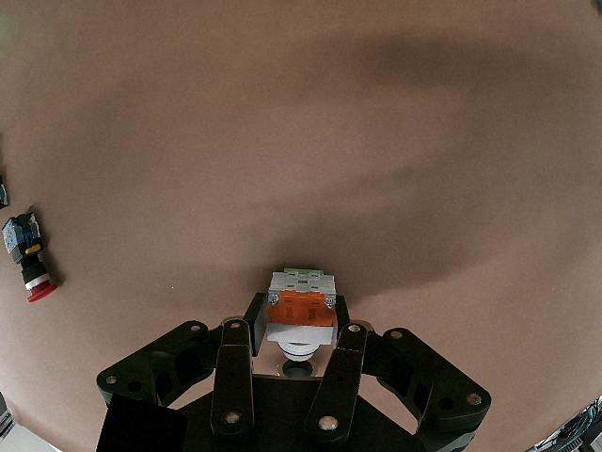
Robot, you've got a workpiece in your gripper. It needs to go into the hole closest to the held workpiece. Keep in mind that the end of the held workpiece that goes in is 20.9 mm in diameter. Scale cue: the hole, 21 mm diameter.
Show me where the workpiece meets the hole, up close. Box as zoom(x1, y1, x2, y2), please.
zoom(230, 260, 390, 420)
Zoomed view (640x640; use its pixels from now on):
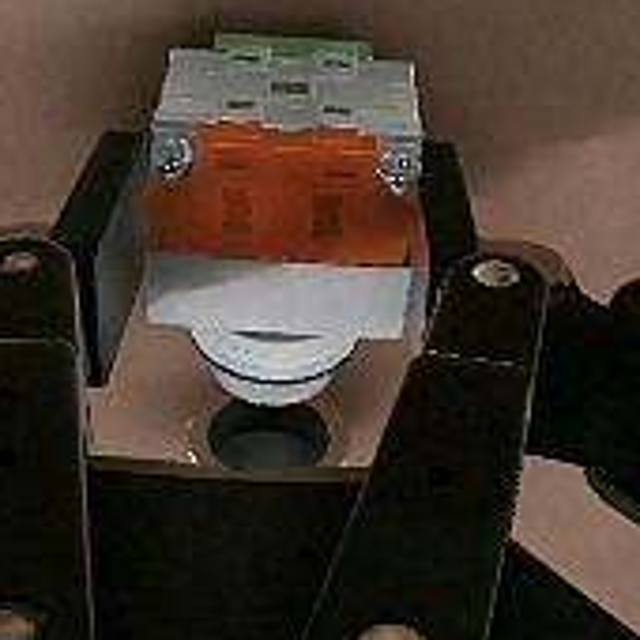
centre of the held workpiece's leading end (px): [272, 359]
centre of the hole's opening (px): [268, 435]
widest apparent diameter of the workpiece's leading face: 127 px
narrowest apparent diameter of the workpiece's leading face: 90 px
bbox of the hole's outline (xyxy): [207, 393, 329, 480]
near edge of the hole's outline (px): [266, 480]
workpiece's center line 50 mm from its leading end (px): [288, 117]
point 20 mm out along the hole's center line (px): [272, 354]
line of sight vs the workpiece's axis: 42.4 degrees
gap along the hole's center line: 17 mm
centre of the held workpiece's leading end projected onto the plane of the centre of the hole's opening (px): [269, 428]
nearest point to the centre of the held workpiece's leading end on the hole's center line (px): [272, 366]
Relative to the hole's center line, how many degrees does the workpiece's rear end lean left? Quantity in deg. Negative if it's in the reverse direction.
-0.7
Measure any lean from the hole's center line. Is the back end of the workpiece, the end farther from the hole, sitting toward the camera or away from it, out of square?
Toward the camera
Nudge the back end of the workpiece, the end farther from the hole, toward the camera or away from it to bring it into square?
Away from it
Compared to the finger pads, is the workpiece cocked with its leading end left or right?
left
